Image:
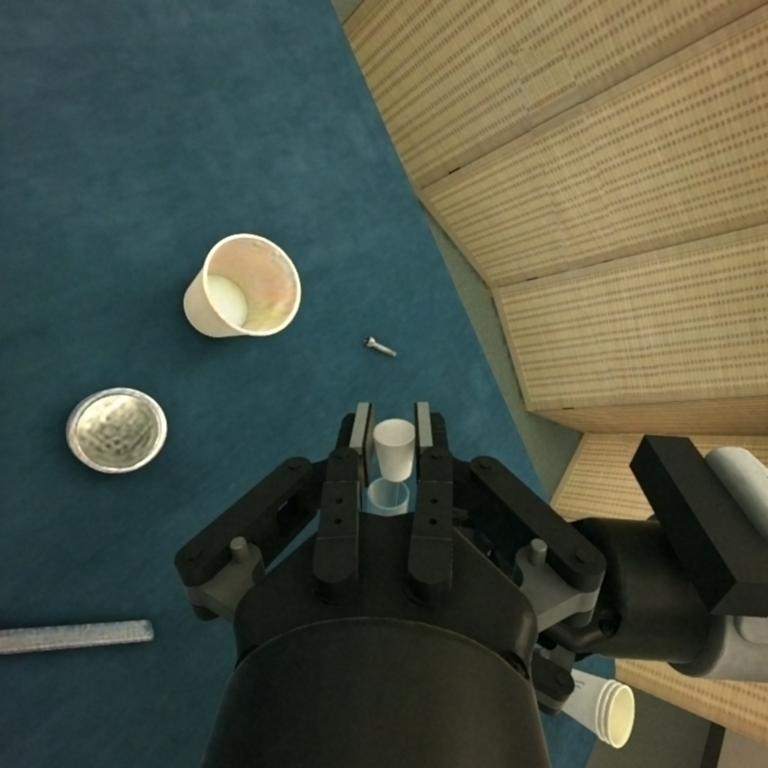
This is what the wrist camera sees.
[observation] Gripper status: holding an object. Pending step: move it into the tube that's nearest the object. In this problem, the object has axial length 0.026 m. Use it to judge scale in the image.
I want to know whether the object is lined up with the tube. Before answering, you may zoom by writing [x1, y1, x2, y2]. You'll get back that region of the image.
[320, 410, 460, 550]
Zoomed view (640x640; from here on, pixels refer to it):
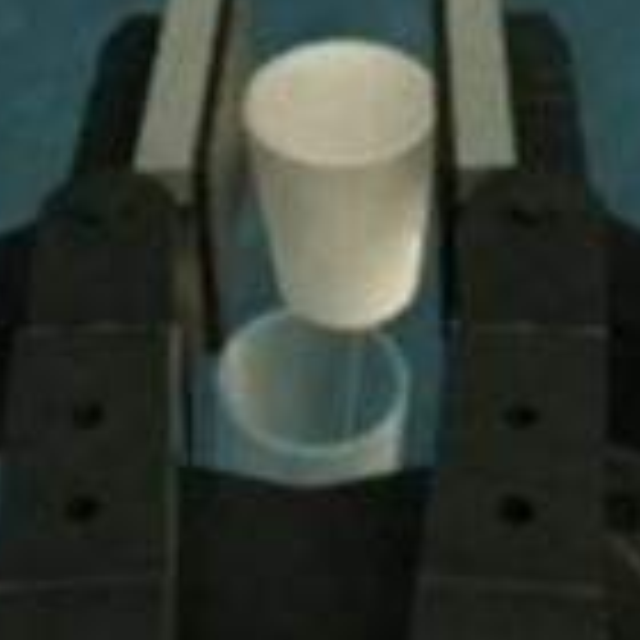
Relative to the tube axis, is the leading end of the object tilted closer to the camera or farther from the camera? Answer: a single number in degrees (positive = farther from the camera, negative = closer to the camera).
-2
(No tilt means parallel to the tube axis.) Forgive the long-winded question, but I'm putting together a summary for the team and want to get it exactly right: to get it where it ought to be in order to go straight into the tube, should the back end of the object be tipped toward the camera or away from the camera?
Toward
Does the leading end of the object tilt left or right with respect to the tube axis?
right
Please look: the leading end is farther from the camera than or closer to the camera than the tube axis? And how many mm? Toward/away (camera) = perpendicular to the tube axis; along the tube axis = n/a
8.6 mm farther
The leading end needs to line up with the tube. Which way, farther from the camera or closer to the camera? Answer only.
closer
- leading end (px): (347, 283)
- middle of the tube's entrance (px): (313, 374)
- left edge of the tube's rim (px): (228, 366)
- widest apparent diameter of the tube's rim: 170 px
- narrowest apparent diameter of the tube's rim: 130 px
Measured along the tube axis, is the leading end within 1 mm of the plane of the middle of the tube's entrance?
no
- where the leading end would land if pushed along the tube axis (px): (344, 319)
